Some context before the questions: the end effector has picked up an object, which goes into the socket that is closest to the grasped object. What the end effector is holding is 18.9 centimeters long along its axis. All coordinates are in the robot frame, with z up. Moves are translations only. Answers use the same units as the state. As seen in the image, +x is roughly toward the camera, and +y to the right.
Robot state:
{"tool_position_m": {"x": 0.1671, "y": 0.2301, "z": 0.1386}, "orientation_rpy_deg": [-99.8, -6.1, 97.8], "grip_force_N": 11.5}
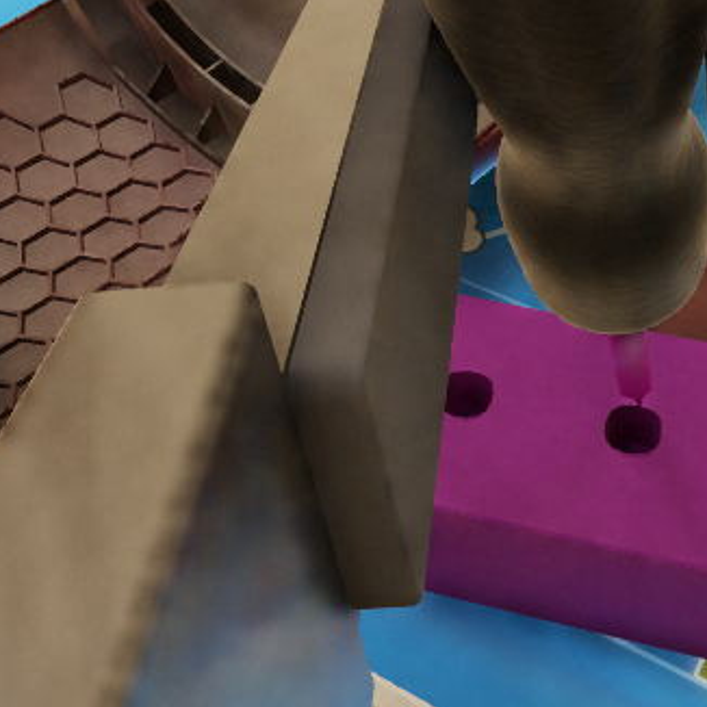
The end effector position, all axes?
{"x": 0.1671, "y": 0.2301, "z": 0.1386}
